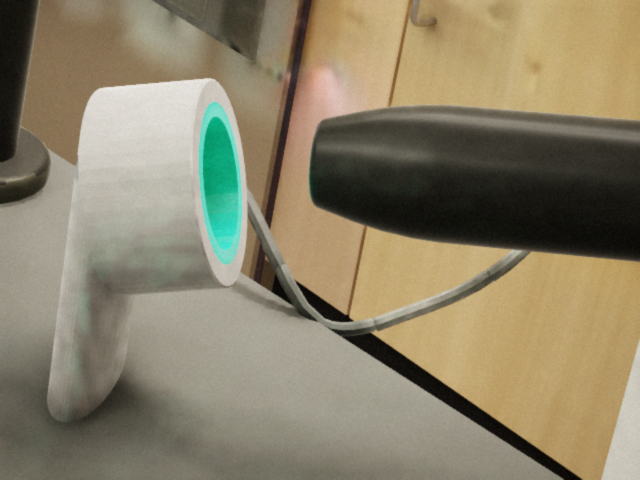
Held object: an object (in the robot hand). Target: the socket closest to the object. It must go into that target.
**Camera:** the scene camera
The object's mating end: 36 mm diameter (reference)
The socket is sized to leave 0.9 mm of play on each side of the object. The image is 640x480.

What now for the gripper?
Tilt the object's tail end 9.4° up in the image and 2.5° closer to the camera, pivoting on its leading end. Shift the object 3.7 mm down in the image and 4.5 mm closer to the camera. Then push it straight in.
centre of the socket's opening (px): (221, 183)
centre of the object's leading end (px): (315, 162)
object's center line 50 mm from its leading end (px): (491, 177)
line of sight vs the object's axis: 80.3°
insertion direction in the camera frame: [-0.97, 0.07, 0.22]
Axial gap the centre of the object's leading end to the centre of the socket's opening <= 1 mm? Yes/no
no
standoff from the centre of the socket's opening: 26.9 mm
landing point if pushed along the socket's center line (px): (224, 169)
